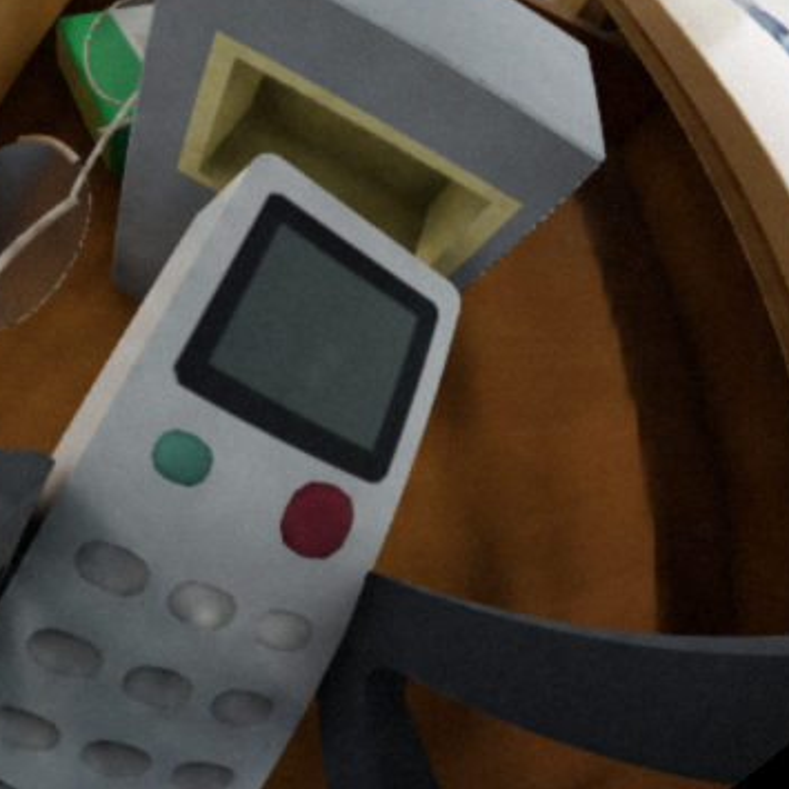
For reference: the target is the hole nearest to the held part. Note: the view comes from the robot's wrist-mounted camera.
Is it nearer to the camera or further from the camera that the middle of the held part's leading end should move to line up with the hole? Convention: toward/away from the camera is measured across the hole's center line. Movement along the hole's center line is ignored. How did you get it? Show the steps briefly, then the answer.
Leading end at (329, 248), hole at (330, 186)
Gap along the axis ≈ 6.6 mm
Pushed straight in, it lands at (342, 220)
Its miss has a component of 26.3 px further from the camera
Scale that way ≈ 4.09 px/mm
Offset = 26.3 / 4.09 = 6.4 mm
=> nearer
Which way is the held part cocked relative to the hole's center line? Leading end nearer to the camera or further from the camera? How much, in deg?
8° nearer
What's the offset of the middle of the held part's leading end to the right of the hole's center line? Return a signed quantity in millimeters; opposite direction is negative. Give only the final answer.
4.3
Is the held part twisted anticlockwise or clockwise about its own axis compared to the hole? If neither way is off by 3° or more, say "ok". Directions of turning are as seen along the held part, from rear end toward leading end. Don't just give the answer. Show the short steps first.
Across its leading end, its midline runs from (232, 178) to (414, 307)
Matched to the hole, that would run from (223, 191) to (430, 299)
So it's rolled about 14° clockwise
=> clockwise
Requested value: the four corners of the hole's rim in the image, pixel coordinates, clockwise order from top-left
(235, 56), (491, 202), (405, 288), (197, 171)
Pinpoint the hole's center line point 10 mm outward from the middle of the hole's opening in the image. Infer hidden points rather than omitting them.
(309, 228)
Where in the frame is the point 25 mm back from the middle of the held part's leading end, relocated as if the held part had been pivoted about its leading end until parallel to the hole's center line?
(268, 375)
